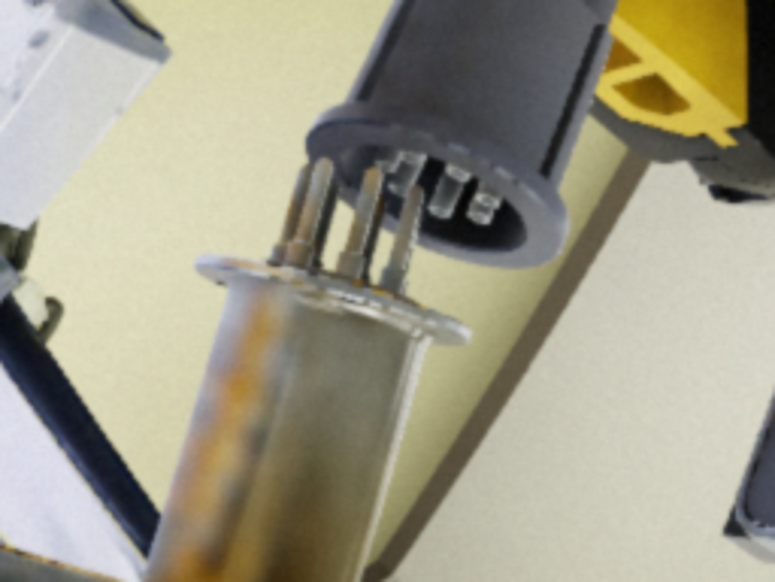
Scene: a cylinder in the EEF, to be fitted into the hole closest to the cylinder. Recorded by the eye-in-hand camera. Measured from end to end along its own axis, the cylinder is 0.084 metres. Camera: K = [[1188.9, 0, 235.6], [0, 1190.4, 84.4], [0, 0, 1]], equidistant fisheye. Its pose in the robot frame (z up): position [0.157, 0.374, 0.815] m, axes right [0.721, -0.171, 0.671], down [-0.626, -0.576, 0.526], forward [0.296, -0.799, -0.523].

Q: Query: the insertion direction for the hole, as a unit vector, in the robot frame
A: [0.94, 0.08, -0.33]
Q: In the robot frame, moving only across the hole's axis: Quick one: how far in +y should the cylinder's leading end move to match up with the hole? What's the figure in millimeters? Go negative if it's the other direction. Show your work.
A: Move right ≈ 7.1 mm, along [0.34, -0.26, 0.90]
Move away from the camera ≈ 4.0 mm, along [-0.01, -0.96, -0.28]
y: 7.1 × -0.26 + 4.0 × -0.96 = -5.7 mm
Answer: -5.7
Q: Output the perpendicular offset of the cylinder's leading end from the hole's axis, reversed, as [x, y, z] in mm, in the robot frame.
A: [2.4, -5.7, 5.3]
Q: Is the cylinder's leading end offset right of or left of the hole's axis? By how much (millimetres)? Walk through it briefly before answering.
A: Leading end at (366, 178), hole at (431, 200)
Gap along the axis ≈ 2.4 mm
Pushed straight in, it lands at (375, 159)
Its miss has a component of 67.6 px left
Scale that way ≈ 9.48 px/mm
Offset = 67.6 / 9.48 = 7.1 mm
Answer: 7.1 mm left
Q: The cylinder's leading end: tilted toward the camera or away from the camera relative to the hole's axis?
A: toward
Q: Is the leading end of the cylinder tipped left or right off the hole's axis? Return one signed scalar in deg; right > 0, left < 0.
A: -10
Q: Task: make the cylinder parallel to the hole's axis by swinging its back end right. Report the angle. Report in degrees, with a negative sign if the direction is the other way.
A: -10
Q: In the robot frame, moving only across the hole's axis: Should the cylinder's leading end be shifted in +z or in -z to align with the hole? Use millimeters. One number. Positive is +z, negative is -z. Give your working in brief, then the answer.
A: Move right ≈ 7.1 mm, along [0.34, -0.26, 0.90]
Move away from the camera ≈ 4.0 mm, along [-0.01, -0.96, -0.28]
z: 7.1 × 0.9 + 4.0 × -0.28 = 5.3 mm
Answer: 5.3
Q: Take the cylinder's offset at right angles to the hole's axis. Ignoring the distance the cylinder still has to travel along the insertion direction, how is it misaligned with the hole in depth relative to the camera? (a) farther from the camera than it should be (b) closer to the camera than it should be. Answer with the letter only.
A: b
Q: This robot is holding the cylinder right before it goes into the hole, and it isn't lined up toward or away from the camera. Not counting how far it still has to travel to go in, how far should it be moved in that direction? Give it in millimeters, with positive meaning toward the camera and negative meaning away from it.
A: -4.0 mm
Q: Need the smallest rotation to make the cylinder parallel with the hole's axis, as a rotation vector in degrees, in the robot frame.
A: [-3, -7, -11]
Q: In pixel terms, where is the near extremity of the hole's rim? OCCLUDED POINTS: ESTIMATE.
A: (450, 165)
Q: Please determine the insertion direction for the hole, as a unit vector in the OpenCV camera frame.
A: [0.44, -0.81, 0.38]
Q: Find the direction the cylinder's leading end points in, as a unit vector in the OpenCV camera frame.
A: [0.28, -0.93, 0.25]
